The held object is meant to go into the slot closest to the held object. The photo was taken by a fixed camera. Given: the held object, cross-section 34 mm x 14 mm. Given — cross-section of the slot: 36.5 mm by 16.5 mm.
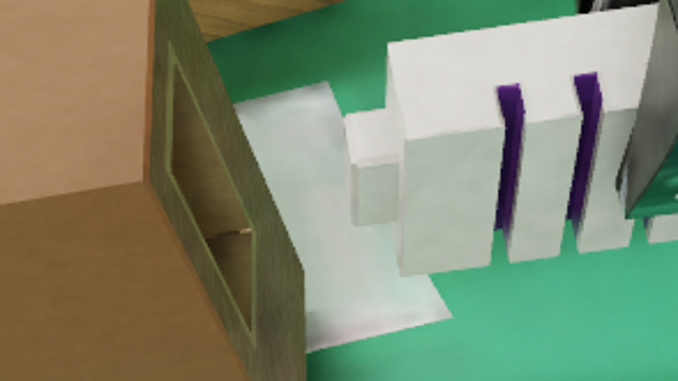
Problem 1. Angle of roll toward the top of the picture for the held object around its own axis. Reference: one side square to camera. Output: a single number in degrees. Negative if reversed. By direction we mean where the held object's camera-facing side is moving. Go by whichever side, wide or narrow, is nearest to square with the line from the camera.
32
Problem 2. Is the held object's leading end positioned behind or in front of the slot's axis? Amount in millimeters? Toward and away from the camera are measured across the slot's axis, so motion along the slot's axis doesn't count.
Behind, 11 mm
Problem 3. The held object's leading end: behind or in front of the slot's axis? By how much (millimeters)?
Behind, 11 mm
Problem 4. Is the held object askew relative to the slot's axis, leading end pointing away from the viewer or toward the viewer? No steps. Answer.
Toward
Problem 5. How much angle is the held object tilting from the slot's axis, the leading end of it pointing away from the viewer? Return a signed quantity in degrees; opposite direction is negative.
-13
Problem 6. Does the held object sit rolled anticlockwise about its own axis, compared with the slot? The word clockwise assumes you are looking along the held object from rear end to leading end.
Yes
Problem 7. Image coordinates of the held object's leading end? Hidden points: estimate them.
[347, 172]
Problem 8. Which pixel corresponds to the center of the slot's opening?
[214, 202]
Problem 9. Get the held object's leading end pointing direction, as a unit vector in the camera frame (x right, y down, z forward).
[-0.99, 0.13, 0.10]
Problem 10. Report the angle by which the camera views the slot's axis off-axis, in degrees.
77°
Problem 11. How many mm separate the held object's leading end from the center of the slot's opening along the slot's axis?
15 mm
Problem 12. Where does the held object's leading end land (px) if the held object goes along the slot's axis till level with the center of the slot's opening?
[232, 191]
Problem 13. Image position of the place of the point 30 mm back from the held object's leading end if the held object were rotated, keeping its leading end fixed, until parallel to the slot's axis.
[590, 132]
